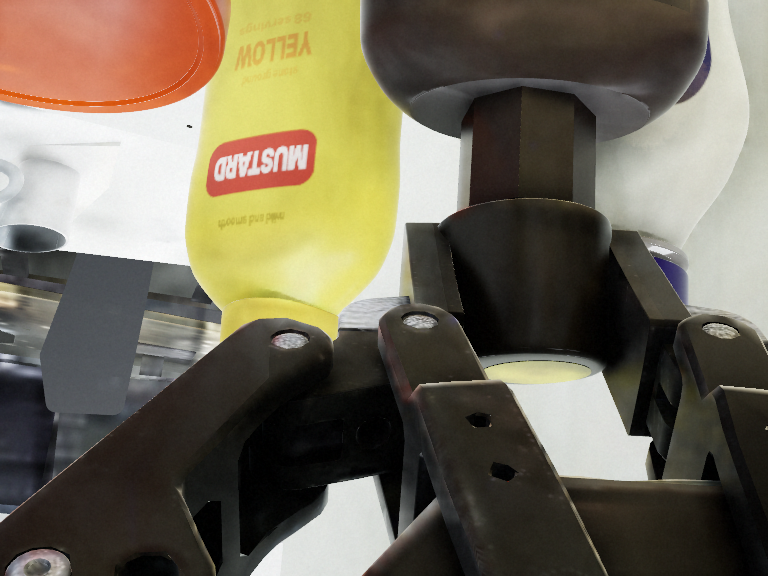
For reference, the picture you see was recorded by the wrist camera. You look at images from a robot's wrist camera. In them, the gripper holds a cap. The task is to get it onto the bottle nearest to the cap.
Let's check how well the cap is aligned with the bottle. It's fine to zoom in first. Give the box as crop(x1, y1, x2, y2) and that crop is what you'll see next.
crop(390, 110, 700, 420)
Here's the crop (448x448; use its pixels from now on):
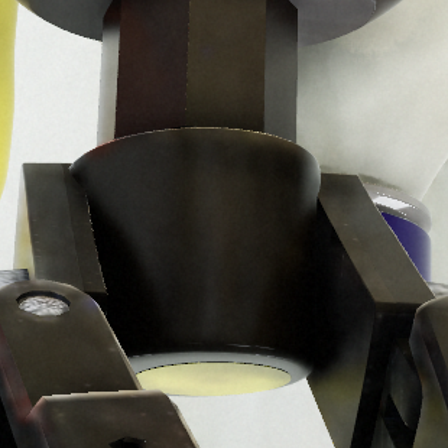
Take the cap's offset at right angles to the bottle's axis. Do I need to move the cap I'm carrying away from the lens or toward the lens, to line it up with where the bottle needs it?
I need to move it away from the lens.
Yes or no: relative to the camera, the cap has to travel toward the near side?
No
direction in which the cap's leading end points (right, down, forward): [0.02, -0.96, 0.30]
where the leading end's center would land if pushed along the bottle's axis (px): (192, 145)
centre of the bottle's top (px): (194, 163)
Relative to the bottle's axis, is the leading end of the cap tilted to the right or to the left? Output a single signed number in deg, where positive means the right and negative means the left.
-3
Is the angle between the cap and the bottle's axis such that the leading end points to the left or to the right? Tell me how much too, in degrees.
left, 3°
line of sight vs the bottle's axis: 69°
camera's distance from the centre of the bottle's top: 18.0 cm
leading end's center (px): (191, 174)
